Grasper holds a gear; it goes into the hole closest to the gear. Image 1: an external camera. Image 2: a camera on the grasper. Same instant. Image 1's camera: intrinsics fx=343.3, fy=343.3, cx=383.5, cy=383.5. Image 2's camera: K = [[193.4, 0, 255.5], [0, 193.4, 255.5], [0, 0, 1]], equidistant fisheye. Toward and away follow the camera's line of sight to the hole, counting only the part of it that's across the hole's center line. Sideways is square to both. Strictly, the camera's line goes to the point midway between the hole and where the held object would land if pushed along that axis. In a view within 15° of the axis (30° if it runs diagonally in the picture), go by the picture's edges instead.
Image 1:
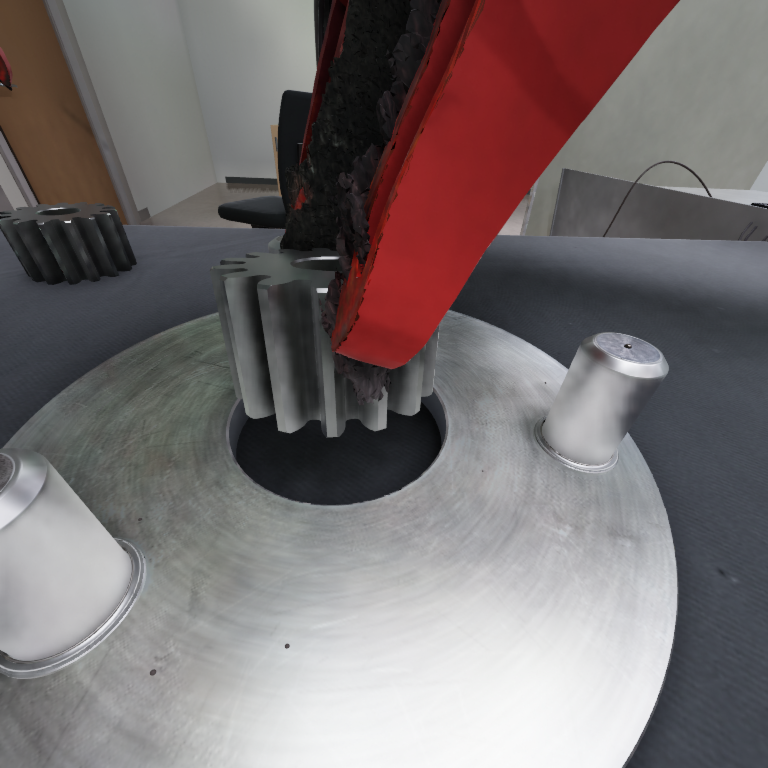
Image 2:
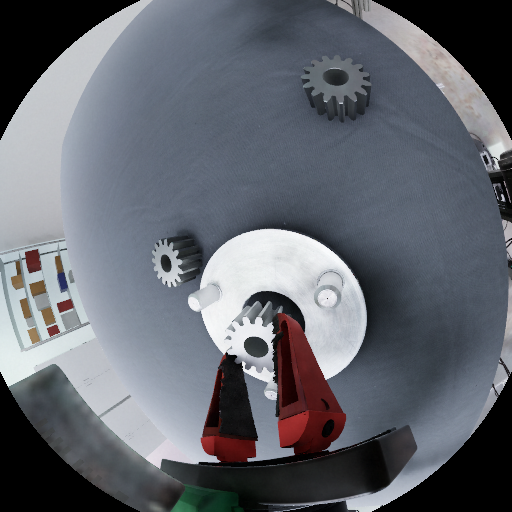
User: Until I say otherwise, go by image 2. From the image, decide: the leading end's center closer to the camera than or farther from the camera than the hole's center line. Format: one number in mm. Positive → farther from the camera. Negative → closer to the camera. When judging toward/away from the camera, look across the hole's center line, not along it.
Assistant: -0.1

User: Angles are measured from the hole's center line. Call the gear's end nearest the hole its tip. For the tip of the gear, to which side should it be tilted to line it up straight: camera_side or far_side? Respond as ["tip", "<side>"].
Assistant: ["tip", "camera_side"]

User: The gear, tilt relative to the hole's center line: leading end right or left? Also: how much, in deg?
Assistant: left, 4.7°

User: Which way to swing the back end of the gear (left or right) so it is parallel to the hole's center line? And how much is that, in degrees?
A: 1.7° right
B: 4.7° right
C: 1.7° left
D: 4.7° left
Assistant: D
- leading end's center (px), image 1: [337, 380]
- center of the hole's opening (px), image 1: [341, 410]
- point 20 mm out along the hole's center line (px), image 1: [338, 337]
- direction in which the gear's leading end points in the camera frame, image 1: [-0.03, 0.88, 0.48]
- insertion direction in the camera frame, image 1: [-0.05, 0.79, 0.61]
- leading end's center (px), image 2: [266, 328]
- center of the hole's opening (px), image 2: [271, 322]
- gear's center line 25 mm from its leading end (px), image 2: [256, 347]
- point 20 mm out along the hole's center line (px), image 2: [260, 336]
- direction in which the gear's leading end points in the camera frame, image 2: [0.29, -0.12, 0.95]
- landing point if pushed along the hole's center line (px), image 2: [271, 322]
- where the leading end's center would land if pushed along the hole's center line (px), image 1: [339, 410]
